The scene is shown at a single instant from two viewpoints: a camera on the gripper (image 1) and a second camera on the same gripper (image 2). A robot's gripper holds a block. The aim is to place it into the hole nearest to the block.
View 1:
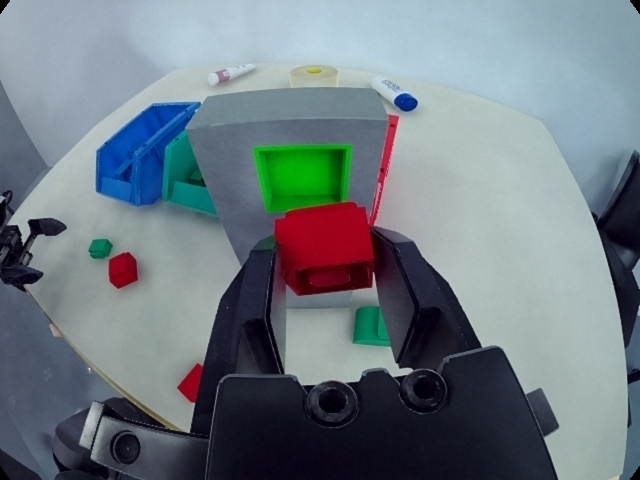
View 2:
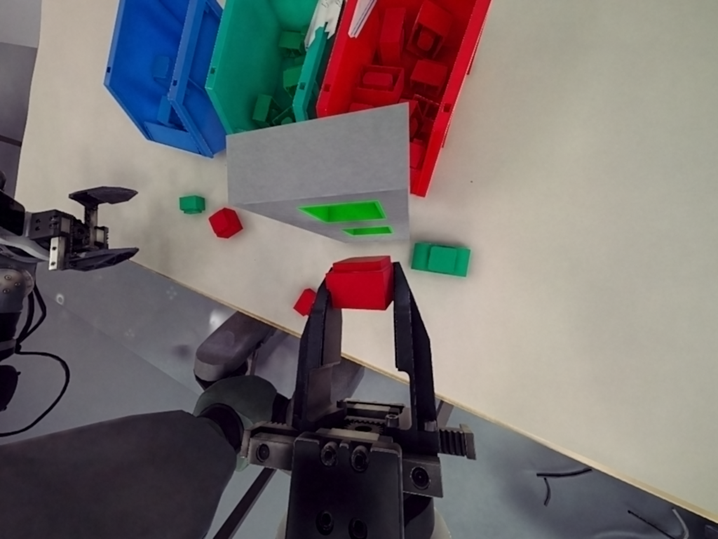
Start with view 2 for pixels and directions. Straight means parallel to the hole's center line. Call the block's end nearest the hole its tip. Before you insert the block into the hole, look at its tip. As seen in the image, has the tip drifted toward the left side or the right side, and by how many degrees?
The left side, 5 degrees

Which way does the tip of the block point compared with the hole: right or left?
Left

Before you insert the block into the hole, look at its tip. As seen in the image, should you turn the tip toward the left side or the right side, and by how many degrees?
The right side, 5 degrees

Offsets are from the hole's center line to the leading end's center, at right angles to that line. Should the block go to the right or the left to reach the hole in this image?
The left

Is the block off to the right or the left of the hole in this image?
The right

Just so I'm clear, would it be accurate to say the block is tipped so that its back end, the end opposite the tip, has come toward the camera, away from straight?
No

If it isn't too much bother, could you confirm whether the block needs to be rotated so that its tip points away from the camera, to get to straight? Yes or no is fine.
Yes

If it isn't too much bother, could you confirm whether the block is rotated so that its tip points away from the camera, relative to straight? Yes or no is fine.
No

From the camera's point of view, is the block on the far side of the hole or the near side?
The near side

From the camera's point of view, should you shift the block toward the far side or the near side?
The far side

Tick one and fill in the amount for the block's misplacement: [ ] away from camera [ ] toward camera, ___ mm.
Toward camera, 2.8 mm
